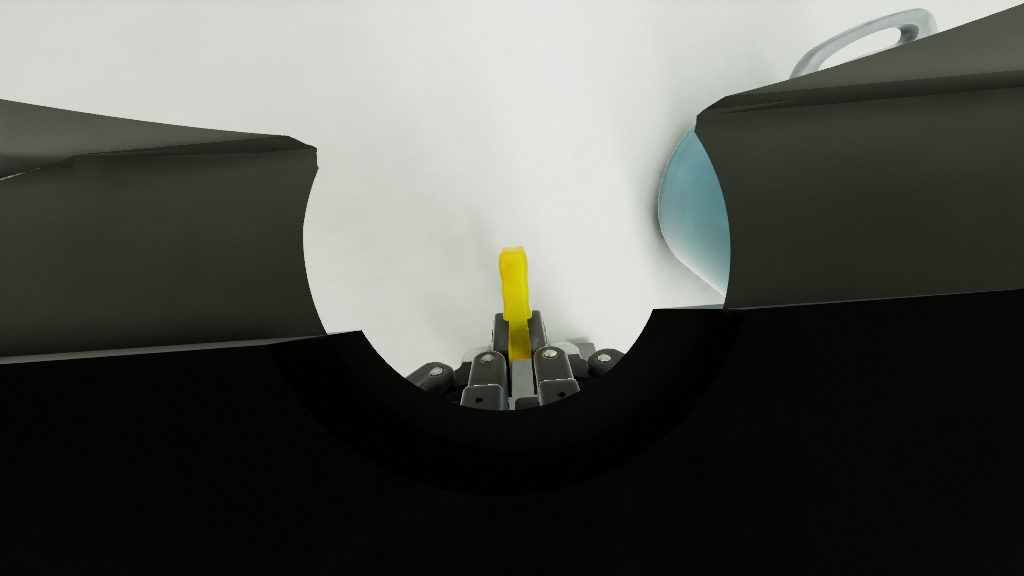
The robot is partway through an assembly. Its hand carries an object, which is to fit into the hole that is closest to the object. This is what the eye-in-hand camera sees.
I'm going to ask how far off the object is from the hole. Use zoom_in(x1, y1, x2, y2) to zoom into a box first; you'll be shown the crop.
zoom_in(410, 240, 630, 460)
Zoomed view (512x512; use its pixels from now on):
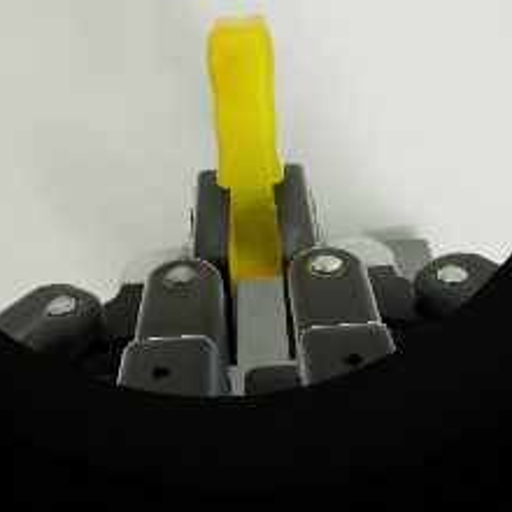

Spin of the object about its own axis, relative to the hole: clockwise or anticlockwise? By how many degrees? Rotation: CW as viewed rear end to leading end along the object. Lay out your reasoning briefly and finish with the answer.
Across its leading end, its midline runs from [231, 269] to [284, 267]
Matched to the hole, that would run from [231, 269] to [284, 266]
So it's rolled about 1° clockwise
Final answer: 1° clockwise

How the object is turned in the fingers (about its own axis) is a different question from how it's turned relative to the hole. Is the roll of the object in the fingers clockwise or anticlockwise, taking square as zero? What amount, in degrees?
3° clockwise

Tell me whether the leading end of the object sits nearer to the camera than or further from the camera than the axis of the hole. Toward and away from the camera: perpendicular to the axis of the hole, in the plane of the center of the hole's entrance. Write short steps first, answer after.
Leading end at [258, 268], hole at [279, 388]
Gap along the axis ≈ 34.5 mm
Pushed straight in, it lands at [269, 400]
Its miss has a component of 10.8 px nearer to the camera
Scale that way ≈ 3.07 px/mm
Offset = 10.8 / 3.07 = 3.5 mm
Final answer: nearer
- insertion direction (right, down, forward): [0.08, 0.91, 0.41]
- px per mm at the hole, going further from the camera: 3.0
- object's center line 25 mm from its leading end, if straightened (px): [248, 159]
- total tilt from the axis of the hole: 0°
